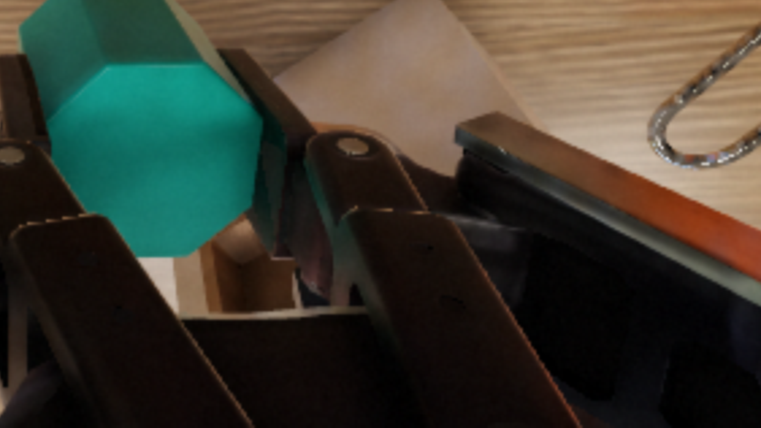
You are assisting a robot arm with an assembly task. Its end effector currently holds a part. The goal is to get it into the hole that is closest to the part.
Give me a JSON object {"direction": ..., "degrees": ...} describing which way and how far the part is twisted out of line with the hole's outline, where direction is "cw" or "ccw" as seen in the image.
{"direction": "ccw", "degrees": 11}
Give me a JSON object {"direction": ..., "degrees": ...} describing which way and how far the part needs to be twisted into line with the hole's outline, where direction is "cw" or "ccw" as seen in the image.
{"direction": "cw", "degrees": 11}
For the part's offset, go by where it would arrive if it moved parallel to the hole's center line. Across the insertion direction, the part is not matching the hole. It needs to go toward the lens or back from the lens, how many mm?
Back from the lens, 2 mm.
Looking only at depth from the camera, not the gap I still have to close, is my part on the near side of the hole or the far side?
It's on the near side.
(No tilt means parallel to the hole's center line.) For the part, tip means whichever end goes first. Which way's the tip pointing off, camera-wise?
Away from the camera.
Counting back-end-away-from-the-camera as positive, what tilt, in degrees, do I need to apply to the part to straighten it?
2 degrees
